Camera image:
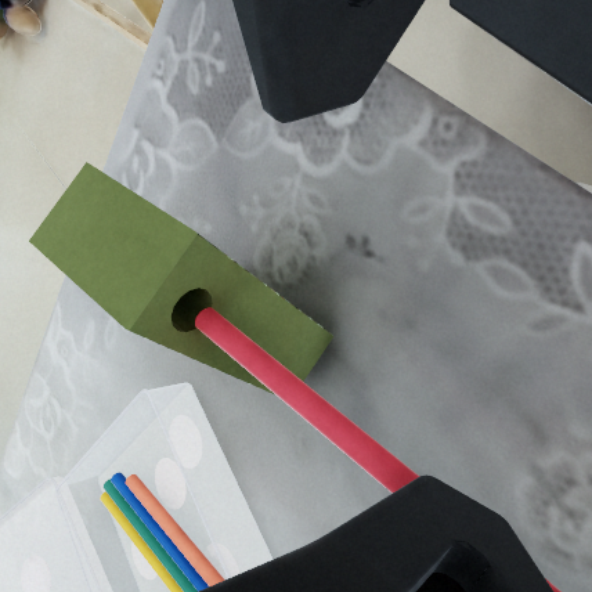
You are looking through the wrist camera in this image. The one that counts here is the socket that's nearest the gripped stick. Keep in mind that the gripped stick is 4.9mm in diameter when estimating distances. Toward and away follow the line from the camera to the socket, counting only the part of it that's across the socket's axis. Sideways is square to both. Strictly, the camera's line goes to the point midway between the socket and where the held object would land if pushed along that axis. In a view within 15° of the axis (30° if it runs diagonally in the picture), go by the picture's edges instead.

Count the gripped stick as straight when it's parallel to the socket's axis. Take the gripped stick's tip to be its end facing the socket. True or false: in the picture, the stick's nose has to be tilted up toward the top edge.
False
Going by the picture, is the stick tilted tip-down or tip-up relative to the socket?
tip-up
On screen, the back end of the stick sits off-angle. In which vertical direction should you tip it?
Up
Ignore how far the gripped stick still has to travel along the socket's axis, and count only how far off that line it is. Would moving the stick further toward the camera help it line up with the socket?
Yes
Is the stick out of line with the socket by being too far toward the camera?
No
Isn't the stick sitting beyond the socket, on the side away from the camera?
Yes
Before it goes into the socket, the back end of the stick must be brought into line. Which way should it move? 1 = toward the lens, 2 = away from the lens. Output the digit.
1
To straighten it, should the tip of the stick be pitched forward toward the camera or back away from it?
The tip should be pitched back away from the camera.
